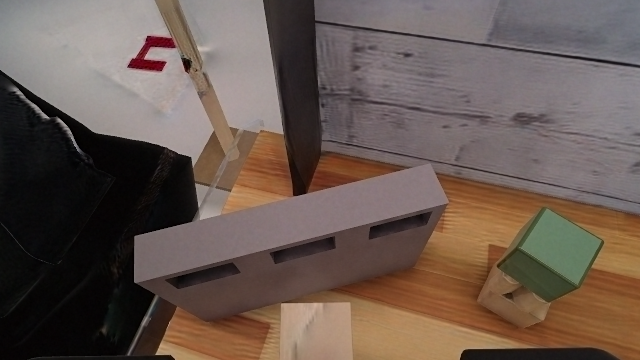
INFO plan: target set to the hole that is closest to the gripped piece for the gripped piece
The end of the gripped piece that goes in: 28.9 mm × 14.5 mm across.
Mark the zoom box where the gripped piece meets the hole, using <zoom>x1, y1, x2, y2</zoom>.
<zoom>190, 160, 390, 360</zoom>
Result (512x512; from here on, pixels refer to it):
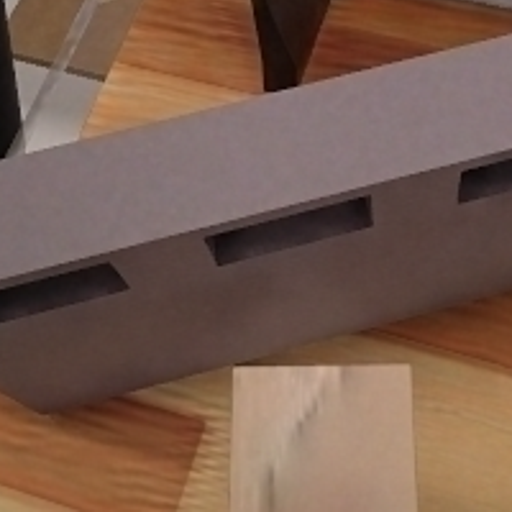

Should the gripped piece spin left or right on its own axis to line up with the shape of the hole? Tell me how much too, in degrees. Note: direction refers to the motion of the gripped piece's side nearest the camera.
2° left

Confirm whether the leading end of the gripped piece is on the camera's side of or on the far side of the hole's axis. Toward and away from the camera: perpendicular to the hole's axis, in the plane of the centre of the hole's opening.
camera's side

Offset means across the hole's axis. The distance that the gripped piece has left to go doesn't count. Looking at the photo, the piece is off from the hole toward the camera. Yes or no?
Yes

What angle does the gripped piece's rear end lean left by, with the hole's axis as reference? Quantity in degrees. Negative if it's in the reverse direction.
+13

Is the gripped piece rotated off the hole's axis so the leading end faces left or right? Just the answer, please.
right

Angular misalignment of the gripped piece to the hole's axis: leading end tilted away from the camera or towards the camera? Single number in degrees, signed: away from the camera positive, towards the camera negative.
-4
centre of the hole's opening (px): [292, 231]
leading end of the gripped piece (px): [322, 370]
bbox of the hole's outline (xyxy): [203, 194, 373, 266]
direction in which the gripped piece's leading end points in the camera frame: [-0.01, -0.89, 0.45]
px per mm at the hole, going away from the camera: 1.9
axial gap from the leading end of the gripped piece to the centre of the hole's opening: 26 mm
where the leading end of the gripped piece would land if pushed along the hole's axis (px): [288, 225]
